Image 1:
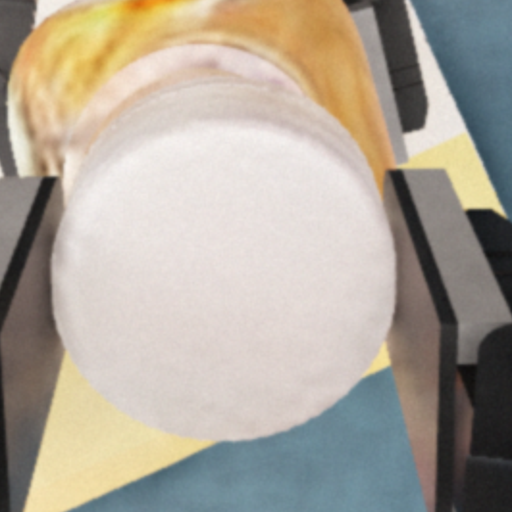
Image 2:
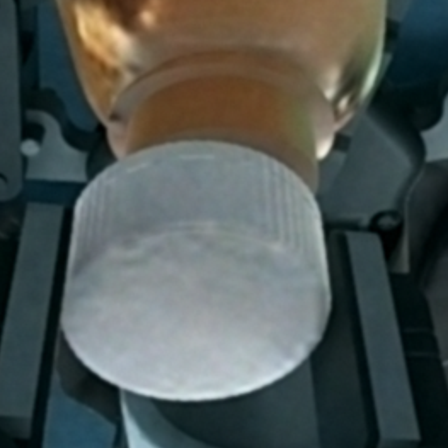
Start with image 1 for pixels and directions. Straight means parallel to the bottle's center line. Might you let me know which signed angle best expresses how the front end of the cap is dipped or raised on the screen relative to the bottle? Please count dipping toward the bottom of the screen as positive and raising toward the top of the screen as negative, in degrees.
-12.8°
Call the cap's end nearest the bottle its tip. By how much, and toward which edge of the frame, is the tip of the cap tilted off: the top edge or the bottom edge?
12.8° toward the top edge
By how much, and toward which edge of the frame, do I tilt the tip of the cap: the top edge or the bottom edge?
12.8° toward the bottom edge
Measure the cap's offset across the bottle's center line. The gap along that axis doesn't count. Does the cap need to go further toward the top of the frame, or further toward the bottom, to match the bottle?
Further toward the top
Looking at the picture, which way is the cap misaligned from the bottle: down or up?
Down
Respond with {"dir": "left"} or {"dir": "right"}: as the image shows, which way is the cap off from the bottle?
{"dir": "right"}
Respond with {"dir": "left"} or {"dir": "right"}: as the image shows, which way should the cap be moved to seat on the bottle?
{"dir": "left"}
